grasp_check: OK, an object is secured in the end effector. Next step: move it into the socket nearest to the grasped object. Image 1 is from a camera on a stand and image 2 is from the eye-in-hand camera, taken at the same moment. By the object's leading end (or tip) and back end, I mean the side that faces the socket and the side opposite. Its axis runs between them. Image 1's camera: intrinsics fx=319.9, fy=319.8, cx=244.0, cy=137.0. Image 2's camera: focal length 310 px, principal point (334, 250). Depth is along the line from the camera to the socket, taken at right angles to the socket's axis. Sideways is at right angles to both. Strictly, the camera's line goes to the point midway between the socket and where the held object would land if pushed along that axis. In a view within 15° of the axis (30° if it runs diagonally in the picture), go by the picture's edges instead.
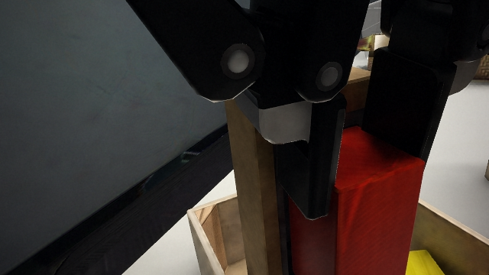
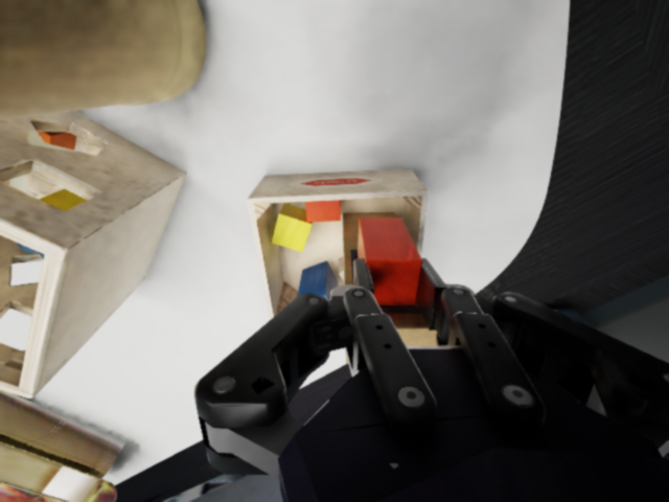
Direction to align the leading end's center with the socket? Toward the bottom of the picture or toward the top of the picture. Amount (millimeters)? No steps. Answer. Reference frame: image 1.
down, 1 mm

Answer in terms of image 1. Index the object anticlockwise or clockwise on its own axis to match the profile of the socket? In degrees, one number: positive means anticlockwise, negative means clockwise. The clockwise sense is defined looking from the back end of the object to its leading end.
0

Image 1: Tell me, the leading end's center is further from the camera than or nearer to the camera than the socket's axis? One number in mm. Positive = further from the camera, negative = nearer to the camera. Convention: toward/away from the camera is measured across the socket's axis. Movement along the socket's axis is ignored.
-2

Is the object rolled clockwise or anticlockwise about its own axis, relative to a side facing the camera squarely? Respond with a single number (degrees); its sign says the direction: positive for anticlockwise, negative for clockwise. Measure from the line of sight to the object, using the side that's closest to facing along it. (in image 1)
-35

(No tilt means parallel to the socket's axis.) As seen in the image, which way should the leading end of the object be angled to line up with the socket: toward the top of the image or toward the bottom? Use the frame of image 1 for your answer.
bottom

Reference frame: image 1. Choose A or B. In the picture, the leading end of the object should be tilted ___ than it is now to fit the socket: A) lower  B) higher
A
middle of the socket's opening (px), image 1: (321, 205)
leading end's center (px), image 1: (321, 202)
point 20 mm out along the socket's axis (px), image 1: (357, 238)
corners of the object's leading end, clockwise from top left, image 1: (283, 145), (357, 124), (349, 245), (290, 270)
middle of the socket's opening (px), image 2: (381, 276)
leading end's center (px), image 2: (382, 277)
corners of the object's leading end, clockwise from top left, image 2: (357, 254), (397, 254), (416, 306), (363, 305)
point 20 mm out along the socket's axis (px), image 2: (383, 248)
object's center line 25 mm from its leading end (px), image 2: (386, 241)
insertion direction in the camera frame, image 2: [0.02, 0.87, 0.49]
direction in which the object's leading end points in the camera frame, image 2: [0.00, 0.88, 0.48]
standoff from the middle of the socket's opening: 1 mm
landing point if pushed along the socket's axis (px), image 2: (382, 278)
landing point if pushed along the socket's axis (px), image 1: (320, 201)

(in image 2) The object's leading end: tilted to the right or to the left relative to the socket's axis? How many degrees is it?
left, 1 degree
